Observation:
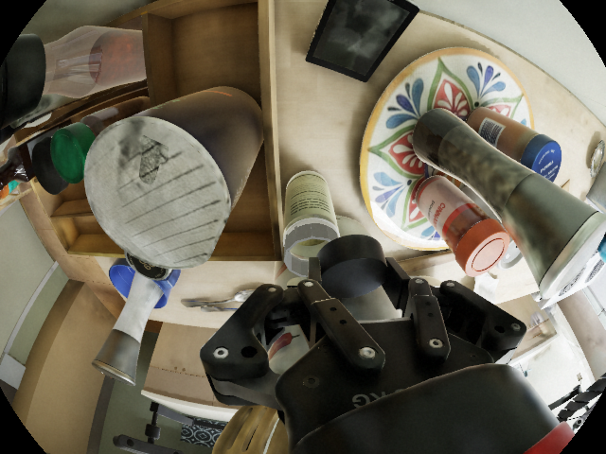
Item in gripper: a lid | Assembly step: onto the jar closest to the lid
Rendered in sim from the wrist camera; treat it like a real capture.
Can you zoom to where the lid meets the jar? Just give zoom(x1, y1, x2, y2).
zoom(280, 130, 480, 330)
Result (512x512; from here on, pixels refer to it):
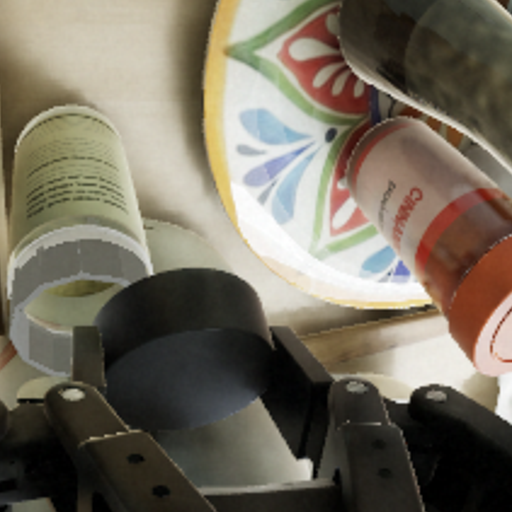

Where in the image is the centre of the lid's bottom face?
(177, 328)

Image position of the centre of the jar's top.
(85, 331)

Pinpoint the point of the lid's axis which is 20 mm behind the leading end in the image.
(188, 386)

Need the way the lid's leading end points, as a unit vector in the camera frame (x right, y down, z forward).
[-0.02, -0.68, 0.73]

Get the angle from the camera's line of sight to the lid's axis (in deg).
52°

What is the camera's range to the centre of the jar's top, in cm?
17.6 cm

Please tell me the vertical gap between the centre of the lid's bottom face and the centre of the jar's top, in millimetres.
4.6 mm

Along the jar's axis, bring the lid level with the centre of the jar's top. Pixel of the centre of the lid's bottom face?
(174, 317)

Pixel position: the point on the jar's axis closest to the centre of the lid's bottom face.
(86, 343)
